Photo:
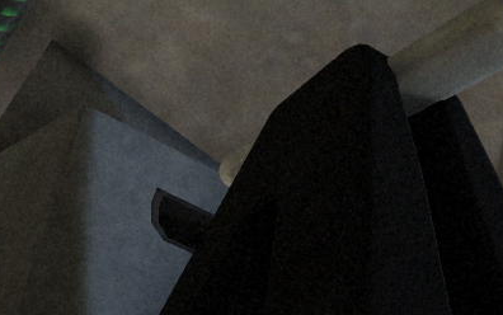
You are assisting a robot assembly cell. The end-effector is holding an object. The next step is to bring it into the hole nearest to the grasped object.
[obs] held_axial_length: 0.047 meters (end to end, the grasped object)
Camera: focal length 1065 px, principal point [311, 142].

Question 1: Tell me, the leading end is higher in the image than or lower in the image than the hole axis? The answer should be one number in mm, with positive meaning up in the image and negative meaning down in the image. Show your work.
Leading end at [233, 186], hole at [189, 227]
Gap along the axis ≈ 10.6 mm
Pushed straight in, it lands at [182, 205]
Its miss has a component of 22.9 px up in the image
Scale that way ≈ 8.64 px/mm
Offset = 22.9 / 8.64 = 2.7 mm
So: 2.7

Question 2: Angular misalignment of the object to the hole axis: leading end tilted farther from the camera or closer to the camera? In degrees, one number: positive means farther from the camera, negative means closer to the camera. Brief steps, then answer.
If it were straight, the object would be seen about 36° from end-on
It's seen about 33° from end-on
Its tail end leans 36 - 33 = 3° closer to the camera, so its leading end points farther from the camera
So: 3

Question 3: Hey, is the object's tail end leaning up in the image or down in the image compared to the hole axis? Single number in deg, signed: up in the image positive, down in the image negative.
5
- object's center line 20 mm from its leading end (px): [334, 128]
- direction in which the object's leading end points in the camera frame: [-0.53, 0.30, 0.79]
